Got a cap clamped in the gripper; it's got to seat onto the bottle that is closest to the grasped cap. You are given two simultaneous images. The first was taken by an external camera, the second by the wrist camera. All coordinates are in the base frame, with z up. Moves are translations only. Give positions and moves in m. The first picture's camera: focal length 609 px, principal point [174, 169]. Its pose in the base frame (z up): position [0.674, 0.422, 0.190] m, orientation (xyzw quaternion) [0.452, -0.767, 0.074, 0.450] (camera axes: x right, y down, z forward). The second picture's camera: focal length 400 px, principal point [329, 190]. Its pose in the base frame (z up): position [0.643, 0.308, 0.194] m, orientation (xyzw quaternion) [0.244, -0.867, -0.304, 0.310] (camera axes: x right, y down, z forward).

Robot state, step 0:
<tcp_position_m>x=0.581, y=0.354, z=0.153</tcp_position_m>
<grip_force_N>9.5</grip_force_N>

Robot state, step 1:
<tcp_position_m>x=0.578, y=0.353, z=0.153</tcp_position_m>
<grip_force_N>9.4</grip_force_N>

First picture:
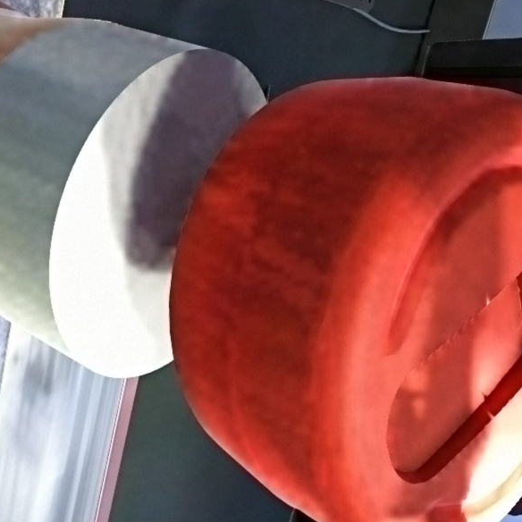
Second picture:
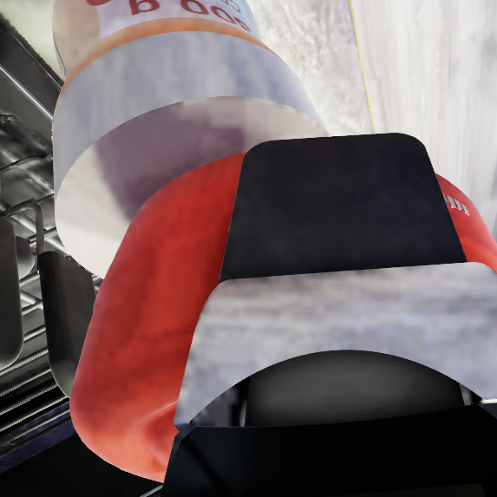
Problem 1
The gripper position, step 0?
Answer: x=0.581, y=0.354, z=0.153

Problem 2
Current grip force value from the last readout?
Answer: 9.4 N

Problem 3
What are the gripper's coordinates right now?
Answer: x=0.578, y=0.353, z=0.153

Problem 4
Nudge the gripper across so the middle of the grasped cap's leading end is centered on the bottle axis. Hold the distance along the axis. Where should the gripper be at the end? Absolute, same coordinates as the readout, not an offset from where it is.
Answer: x=0.589, y=0.362, z=0.153
